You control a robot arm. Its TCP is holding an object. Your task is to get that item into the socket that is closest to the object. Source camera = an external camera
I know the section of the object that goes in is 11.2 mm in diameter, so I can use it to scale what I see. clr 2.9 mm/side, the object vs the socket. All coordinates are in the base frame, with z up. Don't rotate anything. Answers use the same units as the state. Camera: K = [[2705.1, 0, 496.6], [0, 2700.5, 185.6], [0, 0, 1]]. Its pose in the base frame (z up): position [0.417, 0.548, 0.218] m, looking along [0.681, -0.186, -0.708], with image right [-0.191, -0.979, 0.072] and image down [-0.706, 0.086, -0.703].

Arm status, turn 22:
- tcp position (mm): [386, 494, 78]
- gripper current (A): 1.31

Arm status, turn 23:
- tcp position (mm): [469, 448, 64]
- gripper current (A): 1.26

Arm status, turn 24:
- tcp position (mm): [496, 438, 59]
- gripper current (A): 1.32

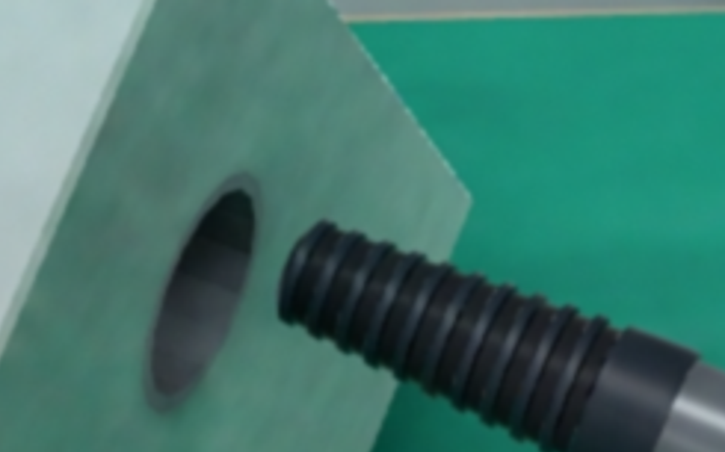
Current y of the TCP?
438
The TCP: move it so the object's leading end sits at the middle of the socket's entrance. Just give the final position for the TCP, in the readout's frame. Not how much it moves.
[500, 444, 52]
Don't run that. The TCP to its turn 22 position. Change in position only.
[-110, 56, 19]
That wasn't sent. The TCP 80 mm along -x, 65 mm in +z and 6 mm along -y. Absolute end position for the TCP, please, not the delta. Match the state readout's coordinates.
[416, 432, 124]
